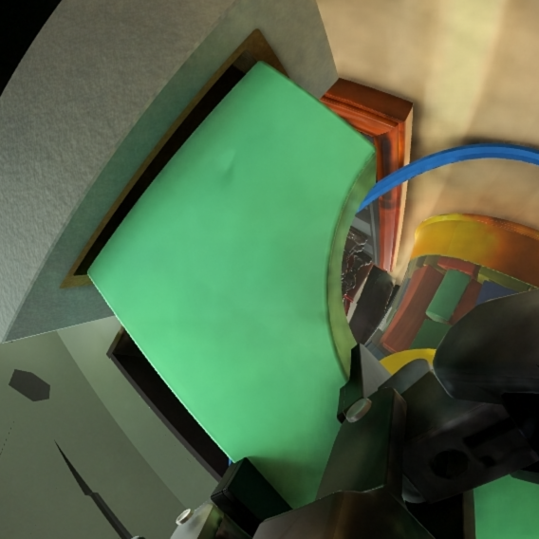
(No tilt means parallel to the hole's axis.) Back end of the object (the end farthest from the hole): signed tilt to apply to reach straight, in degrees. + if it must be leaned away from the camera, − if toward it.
2°
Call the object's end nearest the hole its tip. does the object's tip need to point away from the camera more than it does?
no
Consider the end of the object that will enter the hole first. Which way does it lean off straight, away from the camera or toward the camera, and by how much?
Away from the camera, 2°
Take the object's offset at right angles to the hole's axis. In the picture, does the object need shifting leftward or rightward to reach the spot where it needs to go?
It needs shifting leftward.
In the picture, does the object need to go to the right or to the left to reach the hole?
It needs to go to the left.
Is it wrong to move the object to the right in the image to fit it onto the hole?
Yes
